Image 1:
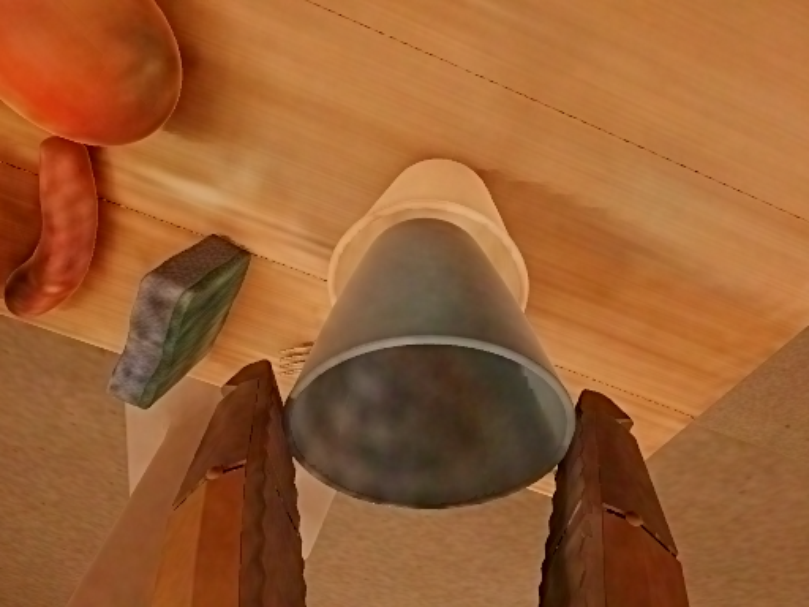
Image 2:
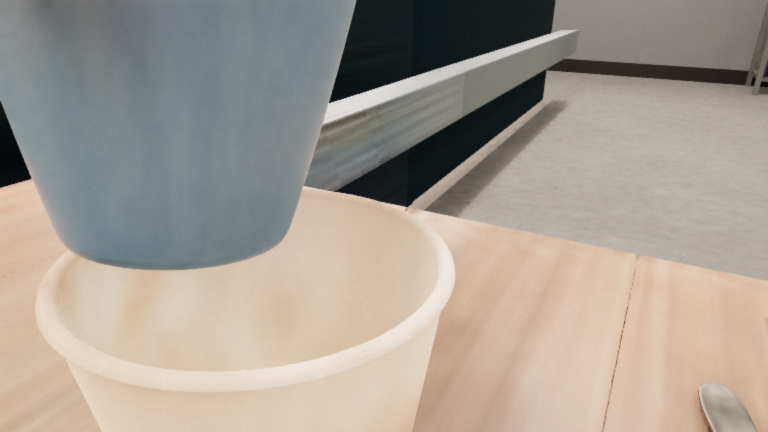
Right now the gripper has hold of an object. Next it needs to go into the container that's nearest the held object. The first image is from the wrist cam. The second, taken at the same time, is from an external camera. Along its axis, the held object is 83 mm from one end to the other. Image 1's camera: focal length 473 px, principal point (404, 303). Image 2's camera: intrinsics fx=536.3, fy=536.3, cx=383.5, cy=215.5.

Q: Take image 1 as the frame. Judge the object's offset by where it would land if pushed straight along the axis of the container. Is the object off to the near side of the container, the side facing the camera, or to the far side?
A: near
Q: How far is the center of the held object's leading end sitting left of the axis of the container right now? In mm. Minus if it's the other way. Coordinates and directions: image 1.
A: 2.3
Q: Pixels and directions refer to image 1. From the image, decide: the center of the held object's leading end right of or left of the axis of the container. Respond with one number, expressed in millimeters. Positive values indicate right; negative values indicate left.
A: -2.3
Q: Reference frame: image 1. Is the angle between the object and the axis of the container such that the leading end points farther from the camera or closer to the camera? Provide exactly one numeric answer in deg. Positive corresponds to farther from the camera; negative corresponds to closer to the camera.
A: -4
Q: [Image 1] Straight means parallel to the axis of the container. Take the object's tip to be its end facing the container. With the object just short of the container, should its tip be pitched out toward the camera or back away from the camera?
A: Back away from the camera
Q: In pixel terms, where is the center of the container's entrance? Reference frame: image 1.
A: (425, 296)
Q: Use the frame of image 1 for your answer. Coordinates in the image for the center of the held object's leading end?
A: (424, 266)
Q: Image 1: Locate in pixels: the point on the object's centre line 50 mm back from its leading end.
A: (425, 355)
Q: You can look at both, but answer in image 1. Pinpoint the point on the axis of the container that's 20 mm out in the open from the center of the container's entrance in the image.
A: (421, 324)
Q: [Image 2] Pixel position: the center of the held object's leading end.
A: (181, 231)
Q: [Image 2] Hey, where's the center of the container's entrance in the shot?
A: (259, 252)
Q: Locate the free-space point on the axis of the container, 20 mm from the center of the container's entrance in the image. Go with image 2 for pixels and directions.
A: (252, 170)
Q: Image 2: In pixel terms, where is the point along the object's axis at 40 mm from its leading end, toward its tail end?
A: (177, 50)
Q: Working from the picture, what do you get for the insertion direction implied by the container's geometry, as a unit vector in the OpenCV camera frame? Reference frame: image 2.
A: [-0.02, 0.92, 0.39]
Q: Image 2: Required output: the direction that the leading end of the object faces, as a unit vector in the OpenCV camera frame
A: [-0.10, 0.95, 0.31]
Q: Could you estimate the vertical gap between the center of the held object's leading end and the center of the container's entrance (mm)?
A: 4.4 mm
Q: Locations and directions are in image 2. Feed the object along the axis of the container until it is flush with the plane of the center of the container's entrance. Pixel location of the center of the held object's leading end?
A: (183, 248)
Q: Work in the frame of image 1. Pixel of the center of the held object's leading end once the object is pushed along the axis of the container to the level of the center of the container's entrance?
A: (424, 261)
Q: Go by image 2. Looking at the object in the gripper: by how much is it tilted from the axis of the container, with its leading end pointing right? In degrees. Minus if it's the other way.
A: -6
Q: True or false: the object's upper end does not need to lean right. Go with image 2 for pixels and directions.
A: true
